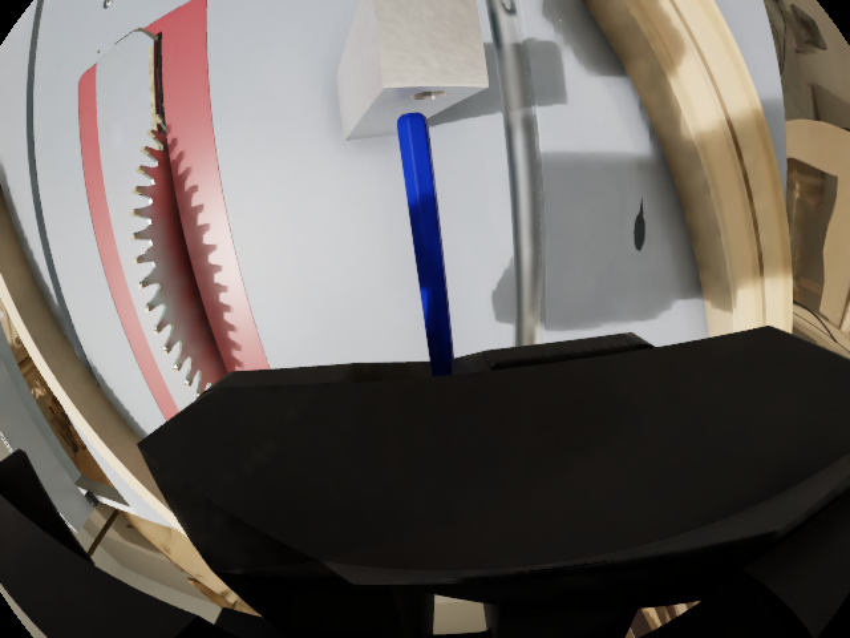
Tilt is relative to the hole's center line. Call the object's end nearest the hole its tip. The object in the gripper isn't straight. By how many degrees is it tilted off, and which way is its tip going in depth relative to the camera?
5.4°, tip toward the camera
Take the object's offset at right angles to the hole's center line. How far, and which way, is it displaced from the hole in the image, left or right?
4.2 mm left
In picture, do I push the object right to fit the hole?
Yes
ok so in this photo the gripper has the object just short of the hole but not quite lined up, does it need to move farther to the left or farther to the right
farther to the right
